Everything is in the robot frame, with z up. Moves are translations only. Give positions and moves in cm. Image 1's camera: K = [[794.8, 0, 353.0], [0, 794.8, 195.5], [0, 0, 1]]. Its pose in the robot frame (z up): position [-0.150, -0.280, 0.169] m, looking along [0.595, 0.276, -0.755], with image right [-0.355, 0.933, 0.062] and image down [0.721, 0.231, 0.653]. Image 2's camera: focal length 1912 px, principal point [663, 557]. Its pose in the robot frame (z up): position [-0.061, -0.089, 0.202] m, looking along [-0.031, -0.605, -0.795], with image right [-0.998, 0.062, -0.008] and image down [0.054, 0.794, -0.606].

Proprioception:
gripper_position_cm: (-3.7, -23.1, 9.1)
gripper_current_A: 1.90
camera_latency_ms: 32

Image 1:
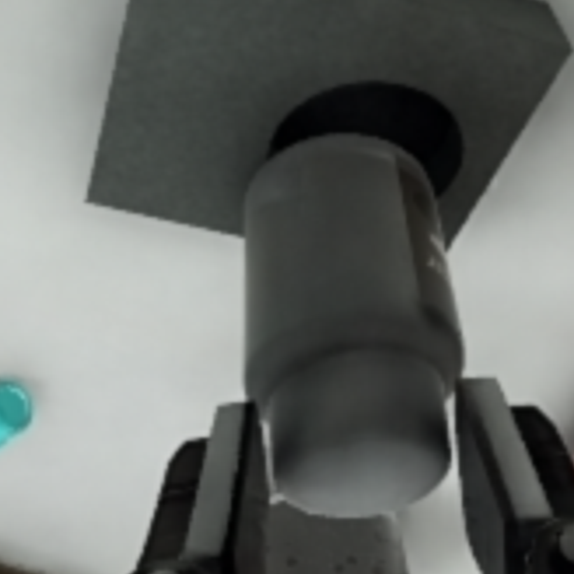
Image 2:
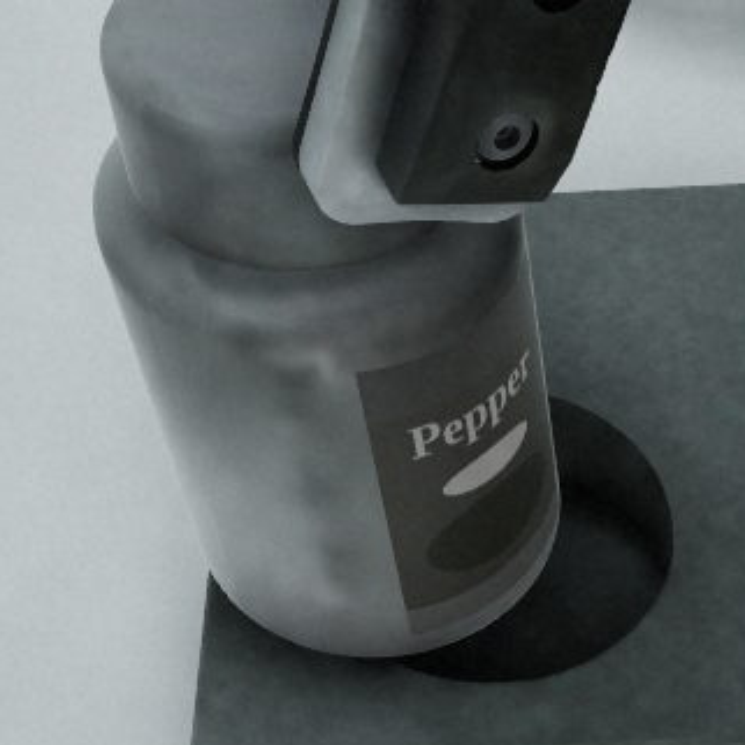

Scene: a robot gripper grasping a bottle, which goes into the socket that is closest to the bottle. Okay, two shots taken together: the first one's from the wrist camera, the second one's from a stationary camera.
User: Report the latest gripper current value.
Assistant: 1.90 A
